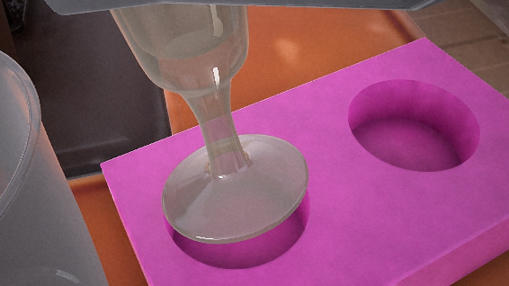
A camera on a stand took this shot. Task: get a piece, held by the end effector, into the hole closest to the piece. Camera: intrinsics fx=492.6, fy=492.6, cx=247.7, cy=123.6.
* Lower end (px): [235, 185]
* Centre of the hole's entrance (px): [236, 201]
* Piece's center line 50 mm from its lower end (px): [182, 23]
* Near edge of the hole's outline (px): [241, 269]
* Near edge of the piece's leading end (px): [236, 243]
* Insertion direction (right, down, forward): [0.02, 0.69, 0.72]
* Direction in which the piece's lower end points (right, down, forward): [0.22, 0.80, 0.56]
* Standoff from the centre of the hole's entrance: 8.1 mm
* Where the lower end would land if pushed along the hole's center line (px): [236, 202]
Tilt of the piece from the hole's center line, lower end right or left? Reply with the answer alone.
Right
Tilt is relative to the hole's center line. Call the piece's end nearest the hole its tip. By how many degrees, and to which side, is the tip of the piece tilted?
11° to the right
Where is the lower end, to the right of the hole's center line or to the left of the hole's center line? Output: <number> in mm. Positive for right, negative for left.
-0.1
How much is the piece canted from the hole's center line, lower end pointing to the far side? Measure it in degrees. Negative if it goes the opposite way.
-12
